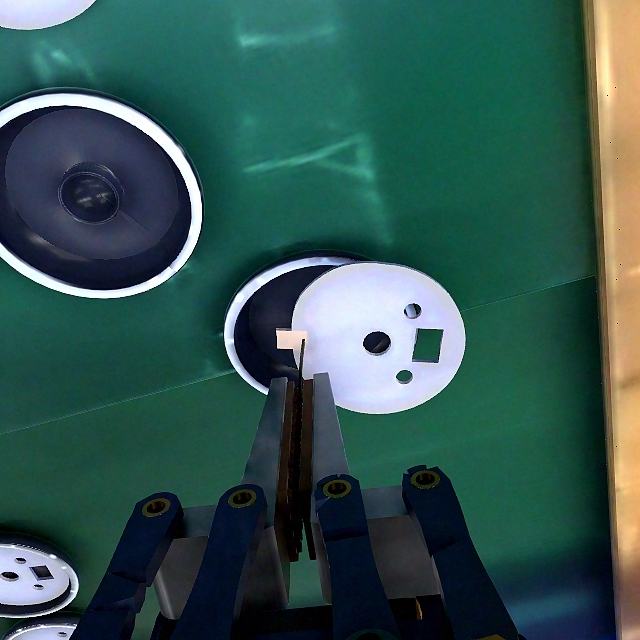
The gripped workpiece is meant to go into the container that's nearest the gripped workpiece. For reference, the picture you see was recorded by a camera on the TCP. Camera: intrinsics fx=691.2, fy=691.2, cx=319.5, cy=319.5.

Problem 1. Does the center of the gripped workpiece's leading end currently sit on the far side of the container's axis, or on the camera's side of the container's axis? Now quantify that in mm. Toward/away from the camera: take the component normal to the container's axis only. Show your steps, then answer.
Leading end at [370, 342], container at [321, 337]
Gap along the axis ≈ 15.7 mm
Pushed straight in, it lands at [364, 311]
Its miss has a component of 19.4 px towards the camera
Scale that way ≈ 2.3 px/mm
Offset = 19.4 / 2.3 = 8.4 mm
Answer: 8.4 mm to the camera's side
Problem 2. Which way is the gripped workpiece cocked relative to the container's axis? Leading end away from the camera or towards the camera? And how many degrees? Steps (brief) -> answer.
Leading end at [370, 342]
30 mm back along its center line: [378, 396]
If it were straight, that would be at [382, 411]
The difference has a component of 14.1 px towards the camera
At about 2.51 px/mm, that's 14.1 / 2.51 = 5.6 mm
Its tail end leans asin(5.6 / 30) = 11° that way, so its leading end points away from the camera
Answer: 11 degrees away
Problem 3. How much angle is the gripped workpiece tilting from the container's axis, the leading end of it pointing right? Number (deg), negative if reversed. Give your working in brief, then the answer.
Leading end at [370, 342]
30 mm back along its center line: [378, 396]
If it were straight, that would be at [382, 411]
The difference has a component of 2.2 px left
At about 3.6 px/mm, that's 2.2 / 3.6 = 0.6 mm
Its tail end leans asin(0.6 / 30) = 1° that way, so its leading end points right
Answer: +1
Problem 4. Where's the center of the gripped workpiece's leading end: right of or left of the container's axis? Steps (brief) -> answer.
Leading end at [370, 342], container at [321, 337]
Gap along the axis ≈ 15.7 mm
Pushed straight in, it lands at [364, 311]
Its miss has a component of 45.8 px right
Scale that way ≈ 2.97 px/mm
Offset = 45.8 / 2.97 = 15.4 mm
Answer: right
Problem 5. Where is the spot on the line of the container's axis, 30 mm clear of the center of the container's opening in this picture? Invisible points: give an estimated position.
[328, 399]
